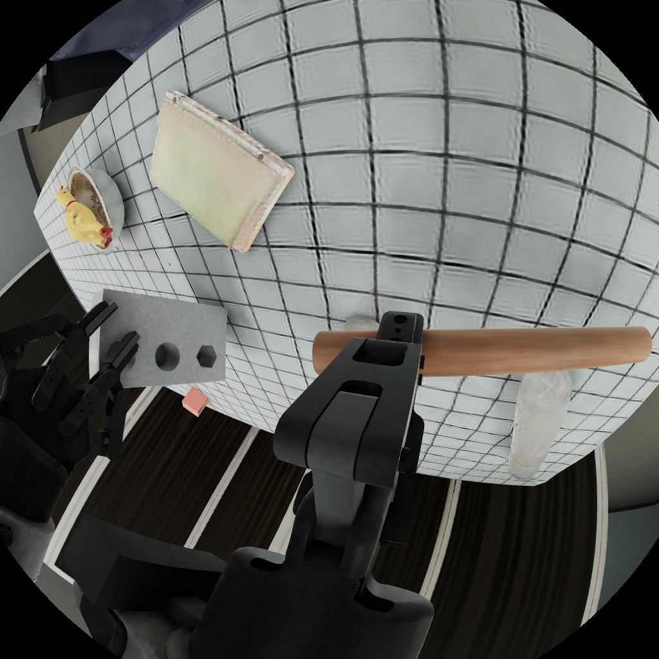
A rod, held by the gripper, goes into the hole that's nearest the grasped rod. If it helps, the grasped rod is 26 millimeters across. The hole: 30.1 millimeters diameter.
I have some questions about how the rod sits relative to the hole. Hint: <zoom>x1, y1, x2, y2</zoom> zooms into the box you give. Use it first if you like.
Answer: <zoom>70, 110, 470, 510</zoom>
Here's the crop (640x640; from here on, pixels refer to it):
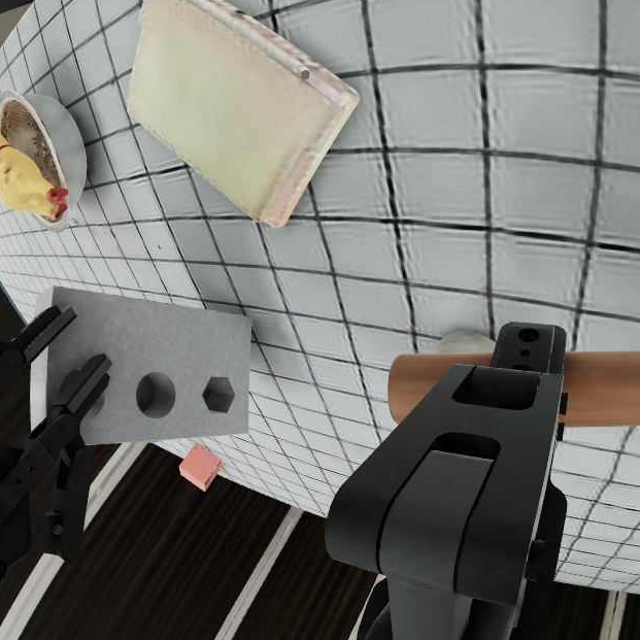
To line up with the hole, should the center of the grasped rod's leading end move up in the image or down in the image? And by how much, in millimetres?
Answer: 12.5 mm down
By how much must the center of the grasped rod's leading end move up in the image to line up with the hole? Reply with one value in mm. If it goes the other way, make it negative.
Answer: -12.5
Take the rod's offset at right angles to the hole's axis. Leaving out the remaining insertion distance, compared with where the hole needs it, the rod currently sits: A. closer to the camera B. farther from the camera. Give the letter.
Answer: B
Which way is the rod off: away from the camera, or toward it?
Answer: away
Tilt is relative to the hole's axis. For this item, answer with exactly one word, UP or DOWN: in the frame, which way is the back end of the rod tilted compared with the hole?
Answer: UP
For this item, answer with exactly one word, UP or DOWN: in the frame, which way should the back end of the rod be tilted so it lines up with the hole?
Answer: DOWN
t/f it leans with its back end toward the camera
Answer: false
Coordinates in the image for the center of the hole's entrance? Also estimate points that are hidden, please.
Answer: x=156, y=395
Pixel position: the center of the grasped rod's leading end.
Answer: x=396, y=389
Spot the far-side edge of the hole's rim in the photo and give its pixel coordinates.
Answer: x=175, y=397
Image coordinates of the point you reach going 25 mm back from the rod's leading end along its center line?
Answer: x=465, y=390
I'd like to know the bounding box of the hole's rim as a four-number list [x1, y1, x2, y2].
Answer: [135, 371, 175, 418]
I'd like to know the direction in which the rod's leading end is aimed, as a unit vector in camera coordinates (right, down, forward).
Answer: [-0.97, 0.01, 0.24]
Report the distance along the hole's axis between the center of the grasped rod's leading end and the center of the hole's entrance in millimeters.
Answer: 178.9 mm
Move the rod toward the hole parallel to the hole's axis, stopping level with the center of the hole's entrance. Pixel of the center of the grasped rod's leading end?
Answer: x=160, y=376
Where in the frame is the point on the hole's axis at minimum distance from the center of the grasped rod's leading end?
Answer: x=391, y=424
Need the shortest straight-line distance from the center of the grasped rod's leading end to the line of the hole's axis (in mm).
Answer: 12.7
